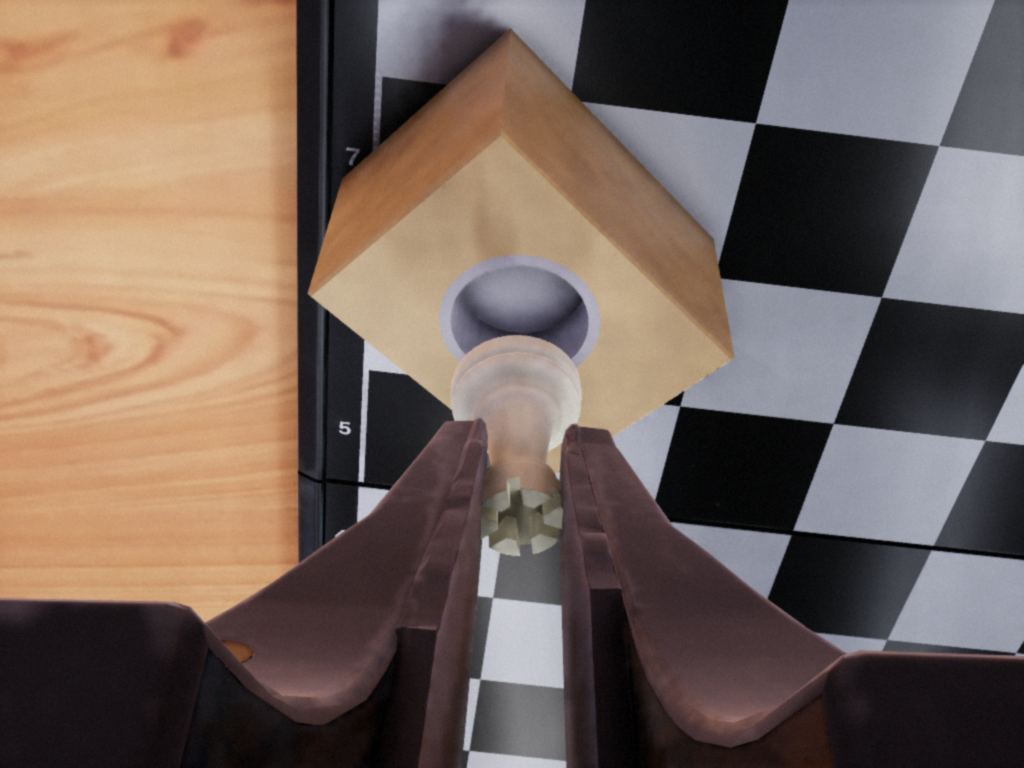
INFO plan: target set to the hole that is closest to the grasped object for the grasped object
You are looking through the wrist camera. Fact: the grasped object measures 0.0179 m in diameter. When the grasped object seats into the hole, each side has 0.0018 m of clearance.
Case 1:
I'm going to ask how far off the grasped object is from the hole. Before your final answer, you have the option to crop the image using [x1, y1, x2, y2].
[360, 110, 910, 660]
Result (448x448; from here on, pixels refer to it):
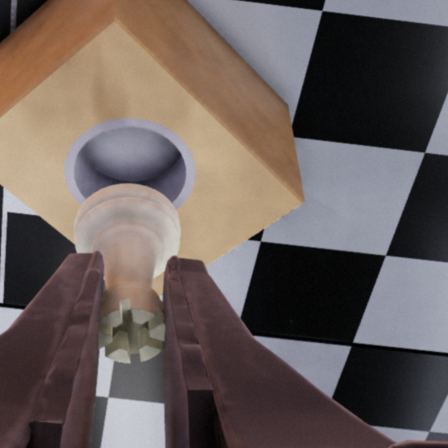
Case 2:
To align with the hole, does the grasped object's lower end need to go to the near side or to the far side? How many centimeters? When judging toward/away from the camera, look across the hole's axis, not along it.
far side, 0.47 cm
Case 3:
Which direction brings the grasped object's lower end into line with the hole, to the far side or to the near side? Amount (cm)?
far side, 0.47 cm
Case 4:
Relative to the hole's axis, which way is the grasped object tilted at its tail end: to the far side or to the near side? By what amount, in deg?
near side, 2.6 deg
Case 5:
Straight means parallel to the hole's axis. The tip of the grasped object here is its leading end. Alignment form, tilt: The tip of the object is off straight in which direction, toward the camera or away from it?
The tip is off straight by 2.6° away from the camera.
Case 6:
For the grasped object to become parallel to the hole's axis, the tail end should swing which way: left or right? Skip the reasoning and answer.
left
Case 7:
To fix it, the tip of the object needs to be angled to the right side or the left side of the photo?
It needs to be angled to the right side.
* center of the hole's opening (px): (129, 173)
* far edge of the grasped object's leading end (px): (124, 266)
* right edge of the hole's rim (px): (186, 176)
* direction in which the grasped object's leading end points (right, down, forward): [-0.02, -0.60, 0.80]
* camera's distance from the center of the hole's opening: 18.4 cm
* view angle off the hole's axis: 36.1 deg
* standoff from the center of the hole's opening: 2.15 cm
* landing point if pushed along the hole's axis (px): (131, 153)
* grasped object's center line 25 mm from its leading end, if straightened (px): (121, 330)
